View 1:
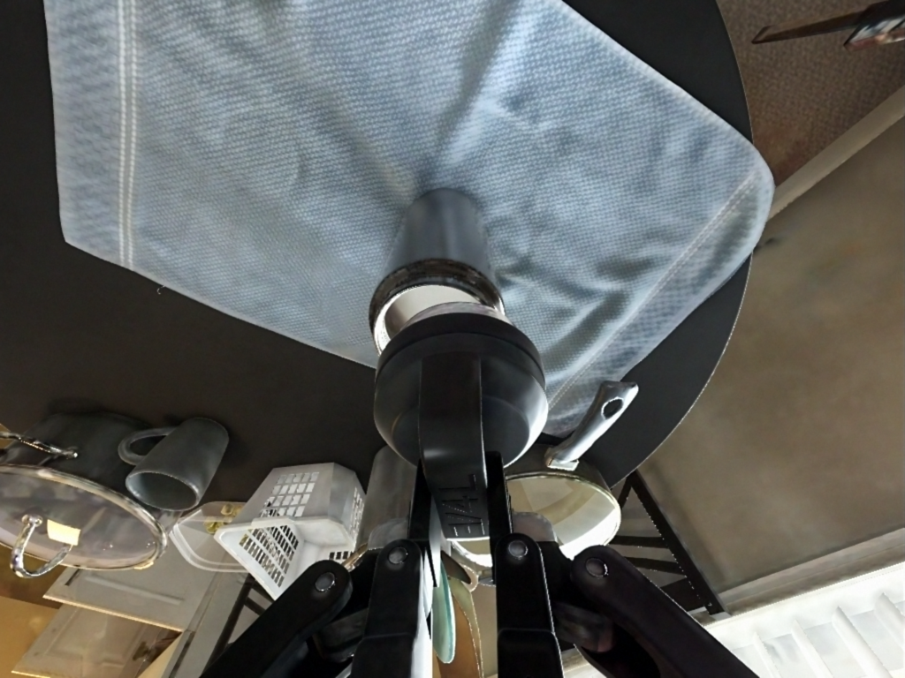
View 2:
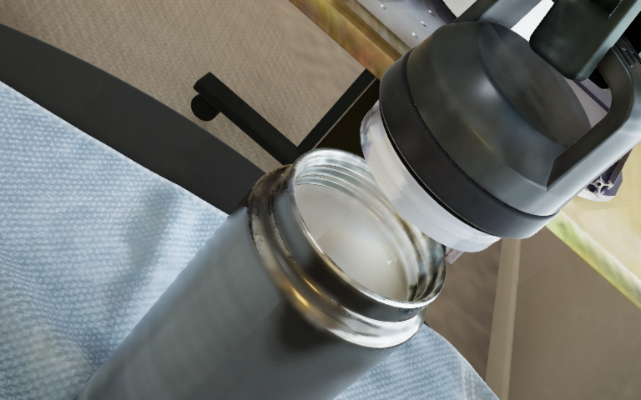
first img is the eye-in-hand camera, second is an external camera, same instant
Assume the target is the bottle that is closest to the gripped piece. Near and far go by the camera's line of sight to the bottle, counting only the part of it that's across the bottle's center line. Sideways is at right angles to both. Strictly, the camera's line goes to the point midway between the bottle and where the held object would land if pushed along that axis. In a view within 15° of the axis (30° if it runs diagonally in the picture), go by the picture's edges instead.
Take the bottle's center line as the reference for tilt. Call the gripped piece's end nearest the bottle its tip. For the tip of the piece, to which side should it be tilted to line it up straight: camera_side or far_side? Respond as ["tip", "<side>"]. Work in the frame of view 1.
["tip", "far_side"]
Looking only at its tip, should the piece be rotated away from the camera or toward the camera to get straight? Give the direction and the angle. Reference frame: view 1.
Away from the camera, 3°
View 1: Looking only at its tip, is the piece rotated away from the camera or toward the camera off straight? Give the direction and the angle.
Toward the camera, 3°
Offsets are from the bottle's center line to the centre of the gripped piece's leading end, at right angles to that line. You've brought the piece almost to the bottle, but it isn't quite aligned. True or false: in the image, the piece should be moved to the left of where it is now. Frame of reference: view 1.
True
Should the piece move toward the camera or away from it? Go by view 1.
away
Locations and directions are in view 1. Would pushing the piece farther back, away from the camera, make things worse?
No
